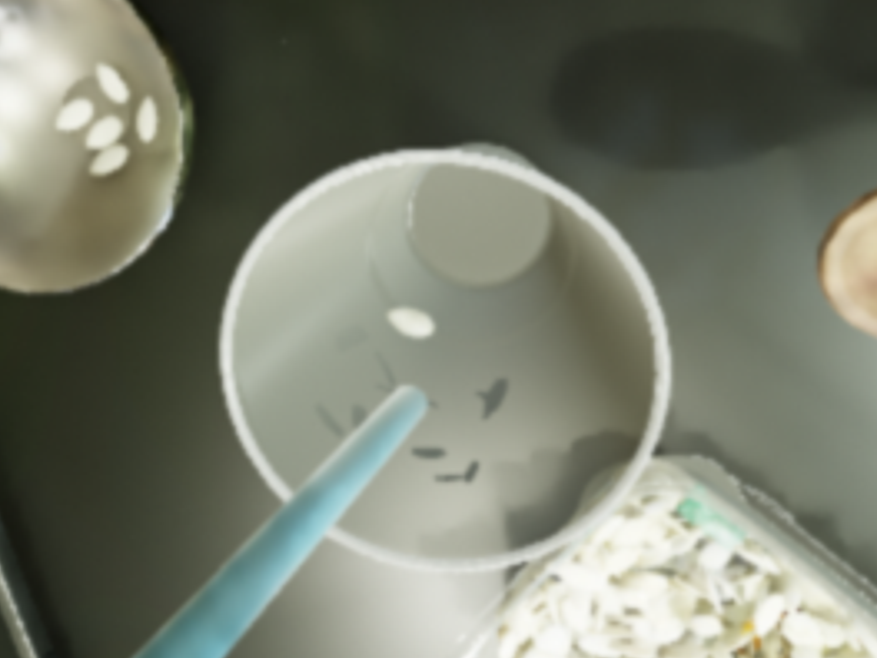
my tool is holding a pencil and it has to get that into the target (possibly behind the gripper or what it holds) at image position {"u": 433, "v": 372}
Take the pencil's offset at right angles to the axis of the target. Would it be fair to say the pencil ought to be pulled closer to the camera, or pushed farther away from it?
pushed

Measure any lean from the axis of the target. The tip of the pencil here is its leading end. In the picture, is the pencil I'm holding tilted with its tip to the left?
No

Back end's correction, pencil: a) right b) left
a

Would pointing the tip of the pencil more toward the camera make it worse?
No

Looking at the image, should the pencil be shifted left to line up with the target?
No

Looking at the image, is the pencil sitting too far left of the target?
Yes

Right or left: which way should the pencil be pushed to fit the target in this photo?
It should be pushed to the right.
